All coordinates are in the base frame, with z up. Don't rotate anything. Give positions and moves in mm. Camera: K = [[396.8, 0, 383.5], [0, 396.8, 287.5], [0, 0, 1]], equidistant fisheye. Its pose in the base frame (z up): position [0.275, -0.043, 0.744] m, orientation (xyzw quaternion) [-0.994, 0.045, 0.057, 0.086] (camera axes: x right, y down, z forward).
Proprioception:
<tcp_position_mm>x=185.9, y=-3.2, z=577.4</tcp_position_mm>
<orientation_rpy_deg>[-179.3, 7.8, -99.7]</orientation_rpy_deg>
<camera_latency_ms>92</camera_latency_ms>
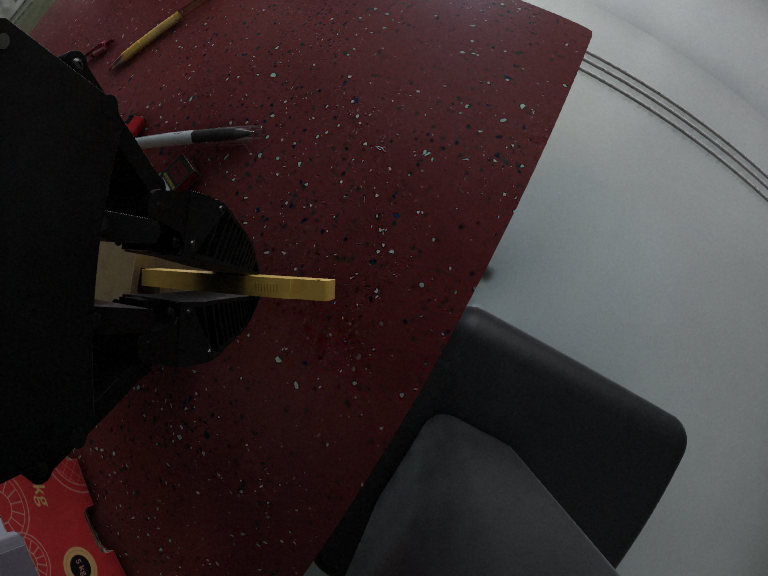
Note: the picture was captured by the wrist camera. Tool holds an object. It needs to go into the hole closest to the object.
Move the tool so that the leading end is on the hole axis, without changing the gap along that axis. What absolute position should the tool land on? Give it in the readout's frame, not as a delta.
x=185.5, y=-5.9, z=573.4
